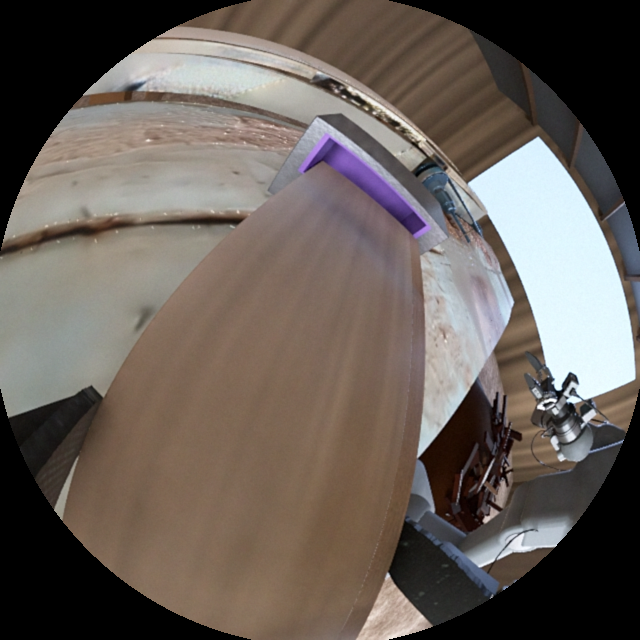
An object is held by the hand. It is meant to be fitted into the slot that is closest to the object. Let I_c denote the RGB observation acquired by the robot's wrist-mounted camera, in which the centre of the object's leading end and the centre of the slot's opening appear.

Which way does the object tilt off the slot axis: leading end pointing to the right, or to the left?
left
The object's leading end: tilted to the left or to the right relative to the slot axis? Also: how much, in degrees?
left, 2°
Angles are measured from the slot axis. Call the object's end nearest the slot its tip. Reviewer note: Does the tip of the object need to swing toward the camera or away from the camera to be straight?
The tip needs to swing 4° toward the camera.
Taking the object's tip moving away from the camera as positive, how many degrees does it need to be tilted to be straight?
-4°
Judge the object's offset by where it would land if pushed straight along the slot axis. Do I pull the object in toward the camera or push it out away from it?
Pull it in toward the camera, 14 mm.
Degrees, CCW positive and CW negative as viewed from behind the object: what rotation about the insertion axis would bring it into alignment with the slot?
-2°
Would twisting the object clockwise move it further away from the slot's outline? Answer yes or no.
No
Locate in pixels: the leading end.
(360, 214)
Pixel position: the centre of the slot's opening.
(366, 195)
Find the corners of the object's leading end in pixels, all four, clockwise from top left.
(322, 160), (418, 240), (388, 263), (299, 193)
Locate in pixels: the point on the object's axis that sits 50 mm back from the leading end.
(345, 255)
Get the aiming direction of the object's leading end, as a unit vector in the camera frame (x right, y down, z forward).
[0.27, -0.75, 0.60]
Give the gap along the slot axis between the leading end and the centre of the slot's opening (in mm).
2 mm
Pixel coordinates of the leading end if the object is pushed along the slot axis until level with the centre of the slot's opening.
(360, 213)
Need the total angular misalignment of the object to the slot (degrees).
4°
